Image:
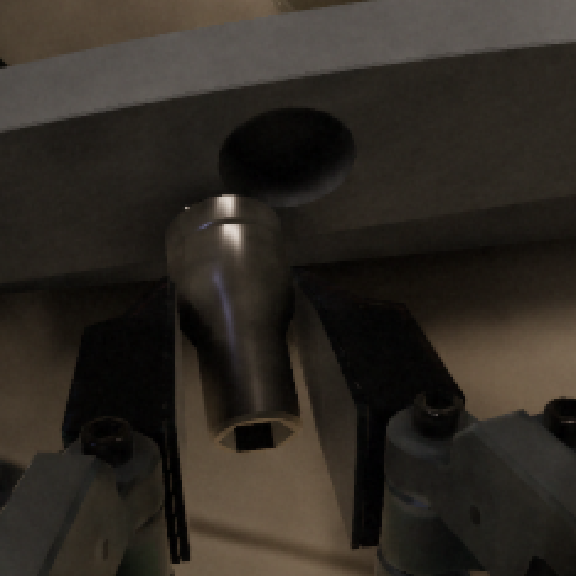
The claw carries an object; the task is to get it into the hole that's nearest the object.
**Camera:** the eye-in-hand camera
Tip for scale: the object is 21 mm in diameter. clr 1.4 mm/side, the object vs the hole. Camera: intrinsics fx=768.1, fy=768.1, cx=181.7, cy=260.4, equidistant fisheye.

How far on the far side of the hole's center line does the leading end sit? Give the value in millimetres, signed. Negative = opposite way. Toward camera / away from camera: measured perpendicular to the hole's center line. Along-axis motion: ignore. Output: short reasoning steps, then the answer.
Leading end at (221, 226), hole at (287, 160)
Gap along the axis ≈ 1.2 mm
Pushed straight in, it lands at (221, 221)
Its miss has a component of 51.4 px away from the camera
Scale that way ≈ 3.83 px/mm
Offset = 51.4 / 3.83 = 13.4 mm
So: 13.4

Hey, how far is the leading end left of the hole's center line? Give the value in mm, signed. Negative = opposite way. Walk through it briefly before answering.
Leading end at (221, 226), hole at (287, 160)
Gap along the axis ≈ 1.2 mm
Pushed straight in, it lands at (221, 221)
Its miss has a component of 74.0 px left
Scale that way ≈ 5.64 px/mm
Offset = 74.0 / 5.64 = 13.1 mm
So: 13.1

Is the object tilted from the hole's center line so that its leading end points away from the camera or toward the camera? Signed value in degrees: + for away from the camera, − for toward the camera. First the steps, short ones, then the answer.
If it were straight, the object would be seen about 49° from end-on
It's seen about 51° from end-on
Its back end leans 51 - 49 = 2° away from the camera, so its leading end points toward the camera
So: -2

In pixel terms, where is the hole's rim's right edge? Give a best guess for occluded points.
(356, 151)

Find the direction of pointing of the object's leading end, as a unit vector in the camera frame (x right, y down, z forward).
[-0.10, -0.79, 0.60]

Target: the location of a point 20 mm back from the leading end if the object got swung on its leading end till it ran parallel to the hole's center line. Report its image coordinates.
(230, 317)

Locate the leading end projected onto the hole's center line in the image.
(288, 165)
